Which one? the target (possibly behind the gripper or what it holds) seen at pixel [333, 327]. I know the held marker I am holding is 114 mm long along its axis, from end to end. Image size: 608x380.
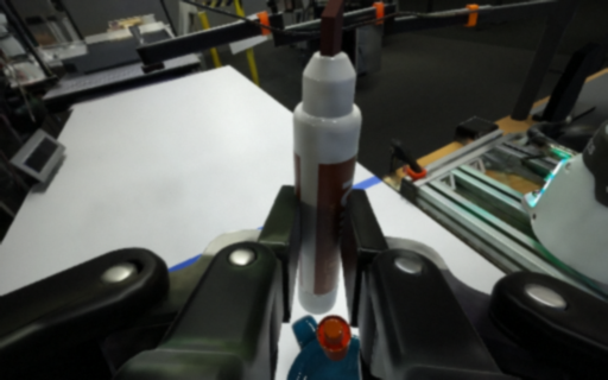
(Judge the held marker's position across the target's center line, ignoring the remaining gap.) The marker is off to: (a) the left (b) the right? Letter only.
a
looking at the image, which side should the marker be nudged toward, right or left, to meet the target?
right
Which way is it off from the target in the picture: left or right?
Left
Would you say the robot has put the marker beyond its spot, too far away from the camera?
Yes
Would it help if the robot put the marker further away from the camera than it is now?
No
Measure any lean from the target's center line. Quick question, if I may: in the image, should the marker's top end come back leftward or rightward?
It should come back 7° leftward.
